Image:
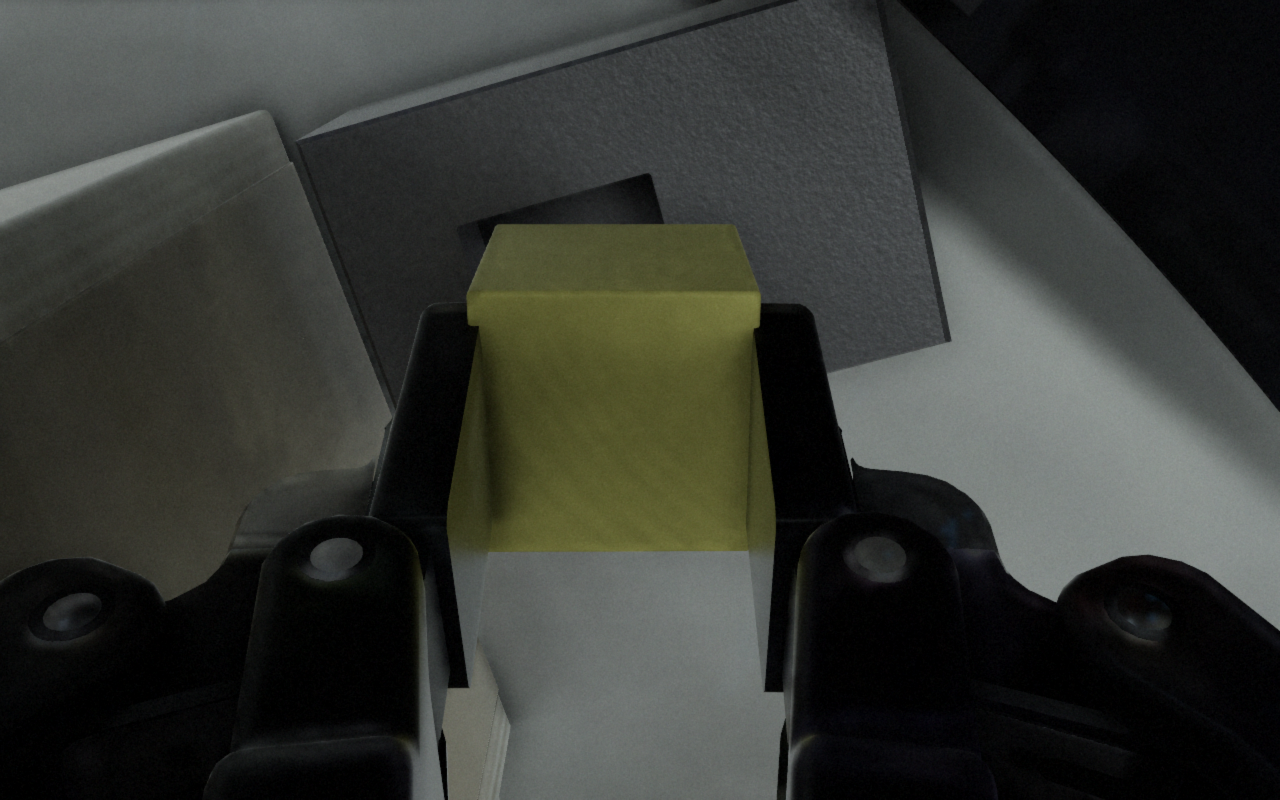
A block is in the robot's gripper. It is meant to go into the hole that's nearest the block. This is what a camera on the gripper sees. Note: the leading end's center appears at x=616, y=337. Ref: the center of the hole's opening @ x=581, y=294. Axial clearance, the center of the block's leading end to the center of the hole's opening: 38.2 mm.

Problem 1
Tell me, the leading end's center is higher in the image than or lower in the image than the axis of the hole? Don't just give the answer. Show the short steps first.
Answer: Leading end at x=616, y=337, hole at x=581, y=294
Gap along the axis ≈ 38.2 mm
Pushed straight in, it lands at x=621, y=264
Its miss has a component of 29.5 px toward the top of the picture
Scale that way ≈ 6.15 px/mm
Offset = 29.5 / 6.15 = 4.8 mm
Answer: Higher
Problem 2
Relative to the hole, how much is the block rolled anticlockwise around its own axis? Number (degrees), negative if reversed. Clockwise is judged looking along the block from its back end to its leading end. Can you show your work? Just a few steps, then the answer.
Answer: Across its leading end, its midline runs from x=499, y=337 to x=733, y=337
Matched to the hole, that would run from x=505, y=367 to x=729, y=307
So it's rolled about 16° clockwise
Answer: -16
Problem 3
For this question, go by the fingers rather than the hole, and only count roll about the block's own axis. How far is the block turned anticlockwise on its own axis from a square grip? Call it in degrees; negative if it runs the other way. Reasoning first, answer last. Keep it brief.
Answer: Across its leading end, its midline runs from x=499, y=337 to x=733, y=337
Square in the fingers, that would run from x=499, y=337 to x=733, y=337
So it's rolled about 0°
Answer: 0
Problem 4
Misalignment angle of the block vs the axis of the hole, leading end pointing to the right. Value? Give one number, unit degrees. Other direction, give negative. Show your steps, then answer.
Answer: Leading end at x=616, y=337
20 mm back along its center line: x=614, y=394
If it were straight, that would be at x=612, y=390
The difference has a component of 2.1 px to the right
At about 8.85 px/mm, that's 2.1 / 8.85 = 0.2 mm
Its back end leans asin(0.2 / 20) = 1° that way, so its leading end points to the left
Answer: -1
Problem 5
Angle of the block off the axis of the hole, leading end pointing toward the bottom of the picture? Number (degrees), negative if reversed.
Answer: -1
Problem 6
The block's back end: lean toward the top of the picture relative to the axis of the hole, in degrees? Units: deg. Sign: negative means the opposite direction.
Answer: -1
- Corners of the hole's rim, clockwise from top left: x=455, y=226, x=650, y=171, x=702, y=359, x=516, y=408
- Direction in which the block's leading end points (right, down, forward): [-0.01, -0.37, 0.93]
